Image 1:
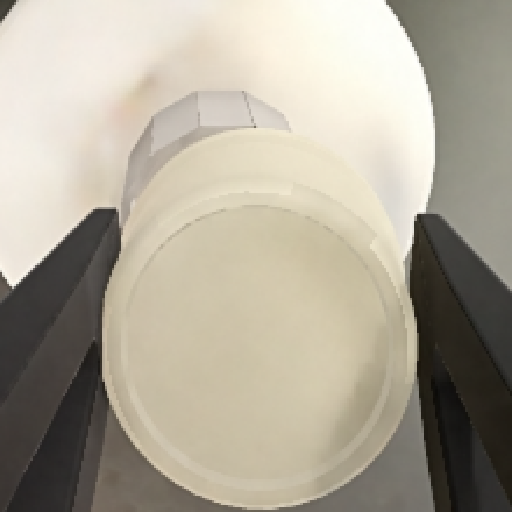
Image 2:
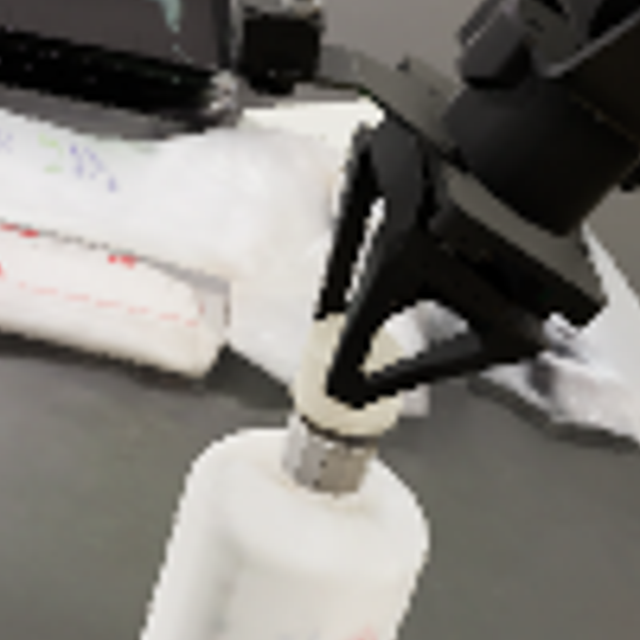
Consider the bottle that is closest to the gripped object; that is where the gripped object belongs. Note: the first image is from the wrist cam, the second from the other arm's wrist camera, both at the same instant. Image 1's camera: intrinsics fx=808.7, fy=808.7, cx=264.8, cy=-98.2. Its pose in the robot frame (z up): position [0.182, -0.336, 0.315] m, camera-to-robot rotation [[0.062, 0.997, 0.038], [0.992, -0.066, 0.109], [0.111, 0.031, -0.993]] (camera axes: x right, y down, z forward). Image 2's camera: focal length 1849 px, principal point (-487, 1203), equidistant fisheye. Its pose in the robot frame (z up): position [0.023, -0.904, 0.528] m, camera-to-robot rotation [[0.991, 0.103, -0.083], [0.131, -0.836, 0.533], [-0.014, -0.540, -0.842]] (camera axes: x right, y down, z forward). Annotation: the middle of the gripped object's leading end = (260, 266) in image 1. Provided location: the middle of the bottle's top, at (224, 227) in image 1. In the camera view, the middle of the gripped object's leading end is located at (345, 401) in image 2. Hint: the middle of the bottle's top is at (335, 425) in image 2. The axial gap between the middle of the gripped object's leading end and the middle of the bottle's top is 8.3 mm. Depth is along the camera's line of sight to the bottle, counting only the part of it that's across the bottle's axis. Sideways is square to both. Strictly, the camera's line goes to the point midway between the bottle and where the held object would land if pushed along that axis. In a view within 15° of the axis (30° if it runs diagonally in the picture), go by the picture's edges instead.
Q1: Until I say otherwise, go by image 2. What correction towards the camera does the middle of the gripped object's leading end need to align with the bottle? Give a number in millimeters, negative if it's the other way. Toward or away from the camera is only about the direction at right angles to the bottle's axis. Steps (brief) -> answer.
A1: Image 2: leading end at (345, 401), bottle at (335, 425)
Image 1: leading end at (260, 266), bottle at (224, 227)
Let g be the gap along the axis, d the offset away from image 2's camera, and s the offset to the right in image 2
s ≈ 0.9 mm
In image 2 it looks 9.8 mm out along the axis: 0.88 g + 0.48 d = 9.8
In image 1 it looks 4.3 mm across the axis (right is positive): 0.91 d - 0.42 s = 4.3
Solving: g = 8.3 mm, d = 5.1 mm
Answer: 5.1
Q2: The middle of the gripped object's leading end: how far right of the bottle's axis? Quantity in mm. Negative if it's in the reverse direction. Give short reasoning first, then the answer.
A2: Leading end at (345, 401), bottle at (335, 425)
Gap along the axis ≈ 8.3 mm
Pushed straight on, it lands at (339, 419)
Its miss has a component of 2.6 px right
Scale that way ≈ 2.79 px/mm
Offset = 2.6 / 2.79 = 0.9 mm
Answer: 0.9
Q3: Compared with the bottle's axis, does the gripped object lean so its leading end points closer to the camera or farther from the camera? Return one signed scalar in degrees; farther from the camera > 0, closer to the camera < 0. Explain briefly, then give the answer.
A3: If it were straight, the gripped object would be seen about 62° from end-on
It's seen about 53° from end-on
Its rear end leans 62 - 53 = 9° closer to the camera, so its leading end points farther from the camera
Answer: 9
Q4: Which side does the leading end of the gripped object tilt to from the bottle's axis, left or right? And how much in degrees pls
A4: 5 degrees right
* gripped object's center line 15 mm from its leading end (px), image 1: (258, 309)
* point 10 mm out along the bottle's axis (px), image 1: (228, 257)
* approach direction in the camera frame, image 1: [-0.11, -0.03, 0.99]
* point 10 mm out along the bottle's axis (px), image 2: (342, 402)
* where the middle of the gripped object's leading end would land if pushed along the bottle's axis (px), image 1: (255, 241)
